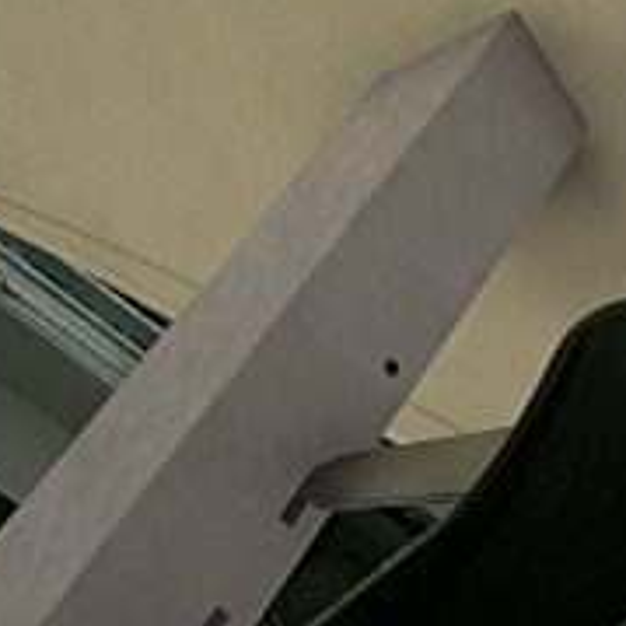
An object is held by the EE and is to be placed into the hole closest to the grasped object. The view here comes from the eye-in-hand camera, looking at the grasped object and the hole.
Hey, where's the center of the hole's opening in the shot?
(303, 495)
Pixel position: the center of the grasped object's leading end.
(309, 485)
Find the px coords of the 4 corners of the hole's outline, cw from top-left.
(316, 461), (329, 473), (290, 529), (277, 517)
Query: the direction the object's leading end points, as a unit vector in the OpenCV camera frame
[-0.72, 0.09, 0.69]
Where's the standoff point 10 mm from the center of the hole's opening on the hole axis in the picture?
(346, 497)
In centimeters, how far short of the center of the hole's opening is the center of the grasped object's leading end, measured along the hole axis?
0.57 cm
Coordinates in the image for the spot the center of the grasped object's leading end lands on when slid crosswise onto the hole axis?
(327, 496)
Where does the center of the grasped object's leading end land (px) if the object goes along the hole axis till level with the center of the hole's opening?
(285, 483)
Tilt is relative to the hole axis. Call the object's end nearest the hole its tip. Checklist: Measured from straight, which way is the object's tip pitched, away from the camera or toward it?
The tip is pitched 7.6° toward the camera.
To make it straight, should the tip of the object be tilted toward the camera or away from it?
The tip should be tilted 7.6° away from the camera.
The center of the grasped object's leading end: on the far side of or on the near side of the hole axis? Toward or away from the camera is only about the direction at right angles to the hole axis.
near side
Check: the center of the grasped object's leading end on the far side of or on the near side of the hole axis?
near side
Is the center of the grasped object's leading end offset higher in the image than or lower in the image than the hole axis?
higher
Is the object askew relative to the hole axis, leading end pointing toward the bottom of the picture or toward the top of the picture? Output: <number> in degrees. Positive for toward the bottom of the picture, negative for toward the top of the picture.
6.1
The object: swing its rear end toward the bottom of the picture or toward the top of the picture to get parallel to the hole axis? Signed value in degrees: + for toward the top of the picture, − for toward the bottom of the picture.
-6.1
